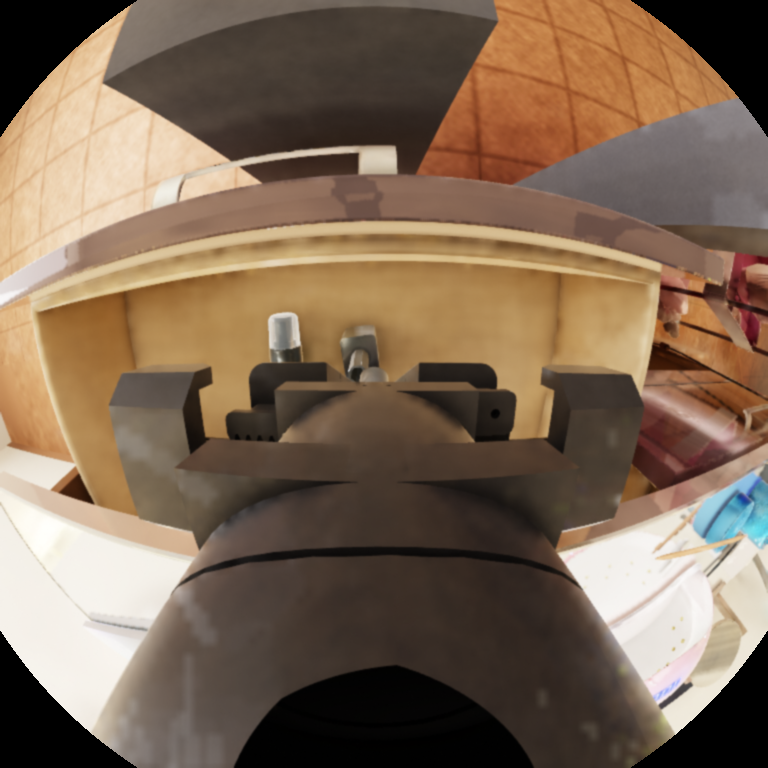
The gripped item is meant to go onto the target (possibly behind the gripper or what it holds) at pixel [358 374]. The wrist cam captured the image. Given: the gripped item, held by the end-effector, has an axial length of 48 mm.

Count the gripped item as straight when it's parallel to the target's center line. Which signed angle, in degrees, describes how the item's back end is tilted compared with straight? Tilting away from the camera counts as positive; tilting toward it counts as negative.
+13°
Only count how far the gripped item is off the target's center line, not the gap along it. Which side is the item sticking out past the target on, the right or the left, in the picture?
right
